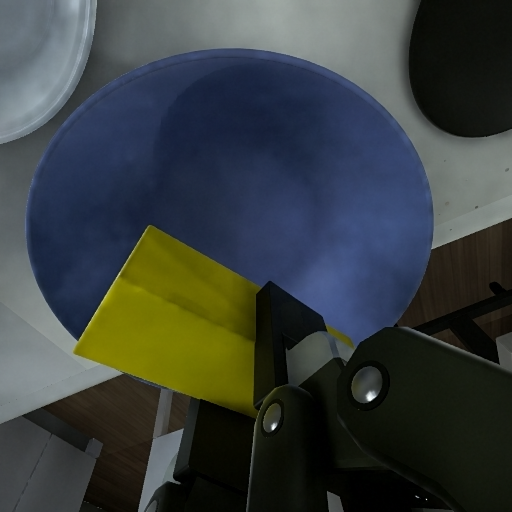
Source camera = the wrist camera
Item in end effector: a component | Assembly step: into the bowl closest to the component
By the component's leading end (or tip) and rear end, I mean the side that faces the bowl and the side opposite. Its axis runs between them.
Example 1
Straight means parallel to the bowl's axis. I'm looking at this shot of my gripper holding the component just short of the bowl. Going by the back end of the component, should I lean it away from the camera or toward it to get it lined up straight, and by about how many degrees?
Away from the camera, 2°
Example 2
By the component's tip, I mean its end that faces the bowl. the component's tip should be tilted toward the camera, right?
yes
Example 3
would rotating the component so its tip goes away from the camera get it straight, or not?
no
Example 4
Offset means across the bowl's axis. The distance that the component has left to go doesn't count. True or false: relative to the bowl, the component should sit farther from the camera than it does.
True
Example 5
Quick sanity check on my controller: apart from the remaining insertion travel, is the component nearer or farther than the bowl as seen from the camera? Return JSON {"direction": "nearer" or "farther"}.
{"direction": "nearer"}
